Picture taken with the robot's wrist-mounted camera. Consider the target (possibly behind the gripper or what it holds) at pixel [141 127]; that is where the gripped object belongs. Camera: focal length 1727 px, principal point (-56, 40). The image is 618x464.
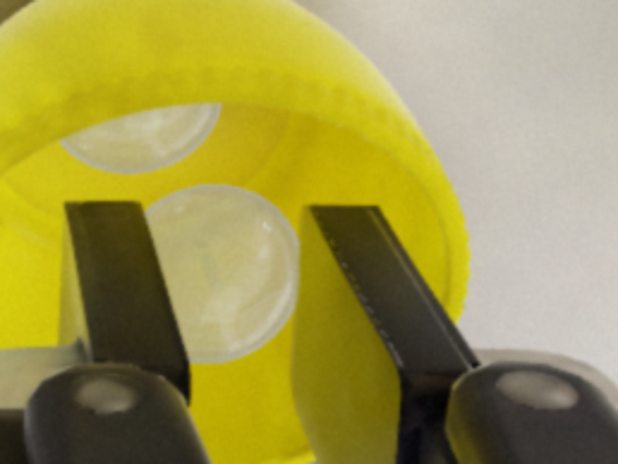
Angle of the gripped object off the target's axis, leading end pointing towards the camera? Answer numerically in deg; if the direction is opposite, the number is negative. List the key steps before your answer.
Leading end at (203, 261)
10 mm back along its center line: (219, 319)
If it were straight, that would be at (222, 332)
The difference has a component of 11.6 px nearer to the camera
At about 7.33 px/mm, that's 11.6 / 7.33 = 1.6 mm
Its rear end leans asin(1.6 / 10) = 9° that way, so its leading end points further from the camera
So: -9
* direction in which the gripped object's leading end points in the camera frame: [-0.02, -0.45, 0.89]
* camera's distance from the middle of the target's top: 19.4 cm
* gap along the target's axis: 22.6 mm
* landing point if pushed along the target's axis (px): (166, 122)
